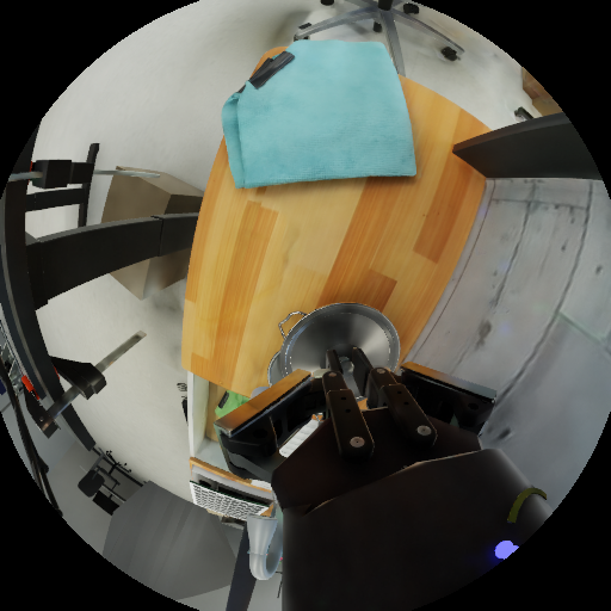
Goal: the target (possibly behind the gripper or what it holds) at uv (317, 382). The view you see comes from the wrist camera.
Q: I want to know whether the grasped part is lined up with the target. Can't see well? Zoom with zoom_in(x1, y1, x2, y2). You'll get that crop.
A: zoom_in(240, 190, 490, 440)
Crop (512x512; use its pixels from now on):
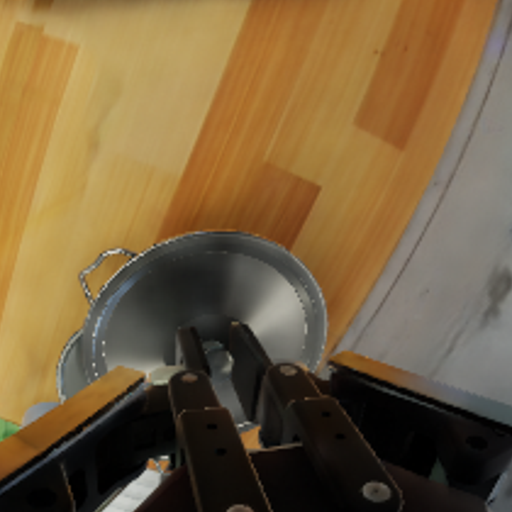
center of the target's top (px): (159, 394)
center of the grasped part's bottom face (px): (208, 348)
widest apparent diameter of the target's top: 210 px
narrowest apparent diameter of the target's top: 156 px
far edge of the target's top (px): (158, 461)
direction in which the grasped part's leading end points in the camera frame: [-0.02, -0.33, 0.94]
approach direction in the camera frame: [0.11, -0.37, 0.92]
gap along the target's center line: 12.6 mm
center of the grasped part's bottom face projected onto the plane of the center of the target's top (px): (207, 330)
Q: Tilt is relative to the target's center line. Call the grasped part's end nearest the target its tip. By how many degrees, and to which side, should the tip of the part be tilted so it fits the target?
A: 8° to the right
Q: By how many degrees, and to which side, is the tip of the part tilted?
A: 8° to the left
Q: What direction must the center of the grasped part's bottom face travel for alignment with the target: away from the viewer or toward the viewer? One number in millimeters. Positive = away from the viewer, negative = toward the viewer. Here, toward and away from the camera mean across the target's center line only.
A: 36.8
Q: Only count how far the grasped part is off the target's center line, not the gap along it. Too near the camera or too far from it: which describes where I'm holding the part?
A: Too near the camera.
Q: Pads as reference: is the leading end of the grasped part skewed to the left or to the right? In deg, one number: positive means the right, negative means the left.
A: 0
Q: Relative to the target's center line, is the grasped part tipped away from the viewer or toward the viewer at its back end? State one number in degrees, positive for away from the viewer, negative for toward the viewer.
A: -3
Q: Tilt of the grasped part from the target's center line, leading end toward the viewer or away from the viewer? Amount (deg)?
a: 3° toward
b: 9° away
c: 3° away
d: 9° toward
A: c
